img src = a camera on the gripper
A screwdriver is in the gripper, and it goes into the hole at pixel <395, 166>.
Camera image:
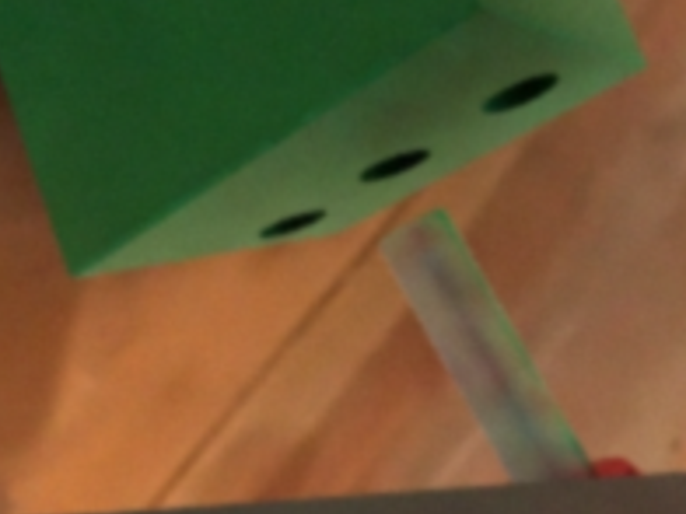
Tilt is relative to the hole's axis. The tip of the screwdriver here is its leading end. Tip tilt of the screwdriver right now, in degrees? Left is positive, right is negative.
+8°

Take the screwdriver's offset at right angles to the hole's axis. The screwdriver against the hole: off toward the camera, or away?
toward the camera

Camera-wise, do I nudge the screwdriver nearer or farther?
farther

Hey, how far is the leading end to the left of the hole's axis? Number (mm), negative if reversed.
0.9

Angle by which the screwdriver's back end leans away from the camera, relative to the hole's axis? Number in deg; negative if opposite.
1

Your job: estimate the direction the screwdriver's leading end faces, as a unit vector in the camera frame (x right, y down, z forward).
[-0.50, -0.86, 0.06]

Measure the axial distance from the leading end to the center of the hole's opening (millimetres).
9.7

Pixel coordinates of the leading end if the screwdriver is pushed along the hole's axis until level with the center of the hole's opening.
(376, 139)

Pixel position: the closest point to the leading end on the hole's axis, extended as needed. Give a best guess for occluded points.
(424, 238)
